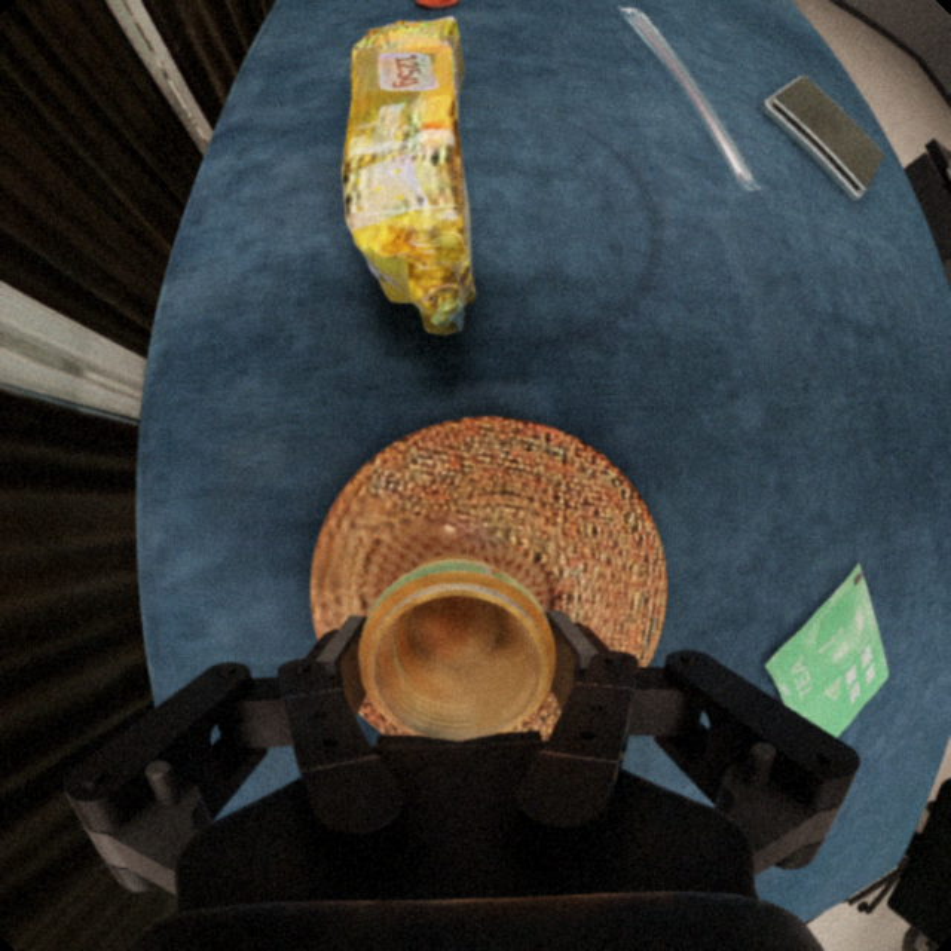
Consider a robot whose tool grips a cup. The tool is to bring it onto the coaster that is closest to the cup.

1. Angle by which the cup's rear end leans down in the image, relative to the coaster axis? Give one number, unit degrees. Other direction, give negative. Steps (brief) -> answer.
Leading end at (455, 613)
50 mm back along its center line: (457, 672)
If it were straight, that would be at (457, 654)
The difference has a component of 17.7 px down in the image
At about 3.26 px/mm, that's 17.7 / 3.26 = 5.4 mm
Its rear end leans asin(5.4 / 50) = 6° that way, so its leading end points up in the image
So: 6
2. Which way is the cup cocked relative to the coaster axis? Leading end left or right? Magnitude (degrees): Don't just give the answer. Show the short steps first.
Leading end at (455, 613)
50 mm back along its center line: (457, 672)
If it were straight, that would be at (457, 654)
The difference has a component of 0.2 px left
At about 3.56 px/mm, that's 0.2 / 3.56 = 0.1 mm
Its rear end leans asin(0.1 / 50) = 0° that way
So: 0°
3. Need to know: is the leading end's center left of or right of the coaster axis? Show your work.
Leading end at (455, 613), coaster at (490, 605)
Gap along the axis ≈ 9.7 mm
Pushed straight on, it lands at (455, 608)
Its miss has a component of 35.2 px left
Scale that way ≈ 2.45 px/mm
Offset = 35.2 / 2.45 = 14.4 mm
So: Left
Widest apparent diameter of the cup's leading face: 124 px
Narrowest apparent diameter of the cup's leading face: 114 px
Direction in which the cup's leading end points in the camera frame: [-0.05, -0.04, 1.00]
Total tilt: 6°
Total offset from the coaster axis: 14.4 mm
